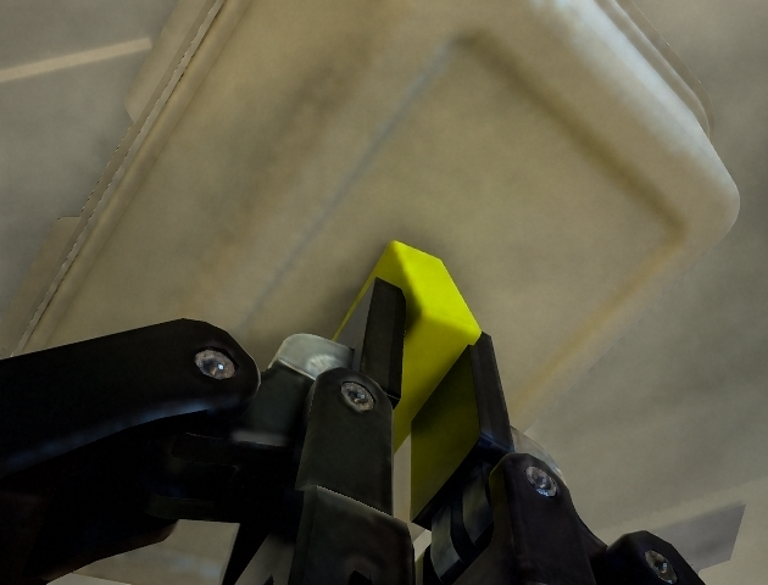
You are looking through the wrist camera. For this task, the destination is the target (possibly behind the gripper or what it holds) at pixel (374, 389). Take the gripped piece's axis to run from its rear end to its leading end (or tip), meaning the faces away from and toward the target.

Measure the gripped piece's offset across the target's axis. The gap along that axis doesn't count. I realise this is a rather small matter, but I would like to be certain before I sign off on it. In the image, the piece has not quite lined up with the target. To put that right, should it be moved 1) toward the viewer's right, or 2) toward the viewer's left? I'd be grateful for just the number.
1
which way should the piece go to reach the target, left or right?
right
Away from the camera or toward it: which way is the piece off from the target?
toward
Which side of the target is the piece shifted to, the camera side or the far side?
The camera side, 18.9 mm.
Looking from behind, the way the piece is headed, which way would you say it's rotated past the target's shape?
Counterclockwise.
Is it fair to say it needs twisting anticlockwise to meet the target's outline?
No
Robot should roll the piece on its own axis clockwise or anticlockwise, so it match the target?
clockwise
